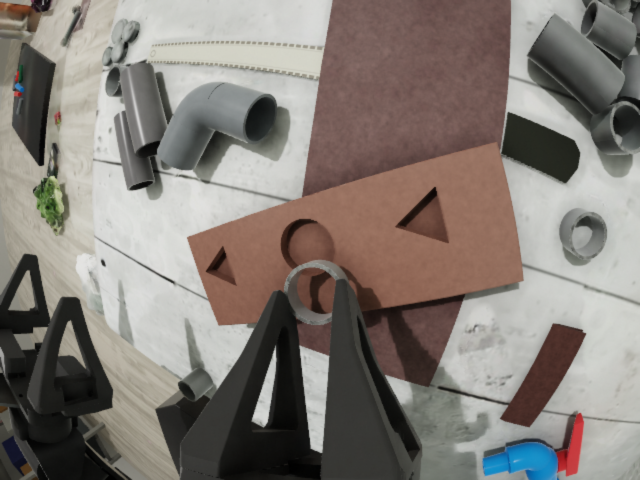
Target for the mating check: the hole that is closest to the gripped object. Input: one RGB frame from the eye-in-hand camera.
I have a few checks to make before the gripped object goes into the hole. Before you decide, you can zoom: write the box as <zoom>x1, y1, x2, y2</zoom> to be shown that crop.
<zoom>220, 190, 430, 400</zoom>
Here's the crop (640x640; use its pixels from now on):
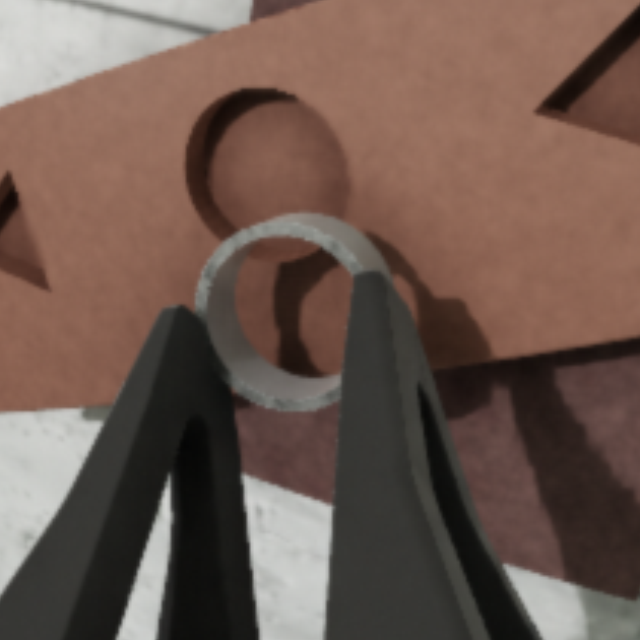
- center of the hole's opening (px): (263, 176)
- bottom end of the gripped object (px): (308, 302)
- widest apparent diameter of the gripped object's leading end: 181 px
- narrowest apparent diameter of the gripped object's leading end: 167 px
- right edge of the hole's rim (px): (349, 186)
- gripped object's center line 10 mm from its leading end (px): (286, 317)
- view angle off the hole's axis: 28.7°
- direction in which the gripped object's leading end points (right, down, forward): [0.31, -0.06, 0.95]
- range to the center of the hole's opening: 14.8 cm
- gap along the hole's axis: 11.2 mm
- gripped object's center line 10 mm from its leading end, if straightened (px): (281, 328)
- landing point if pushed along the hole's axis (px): (333, 276)
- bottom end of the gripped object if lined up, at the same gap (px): (233, 195)
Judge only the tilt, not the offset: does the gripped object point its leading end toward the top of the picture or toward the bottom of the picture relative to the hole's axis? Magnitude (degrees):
down, 9.9°
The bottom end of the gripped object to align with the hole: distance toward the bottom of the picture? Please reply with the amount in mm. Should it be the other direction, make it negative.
-15.5
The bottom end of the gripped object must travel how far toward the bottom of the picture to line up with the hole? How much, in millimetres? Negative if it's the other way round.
-15.5
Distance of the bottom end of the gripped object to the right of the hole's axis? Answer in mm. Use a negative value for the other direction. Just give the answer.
12.1
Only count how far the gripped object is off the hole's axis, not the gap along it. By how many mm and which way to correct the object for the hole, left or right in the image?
12.1 mm left
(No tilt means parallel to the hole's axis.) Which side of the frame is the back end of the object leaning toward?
Right
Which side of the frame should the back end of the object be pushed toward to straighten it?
Left
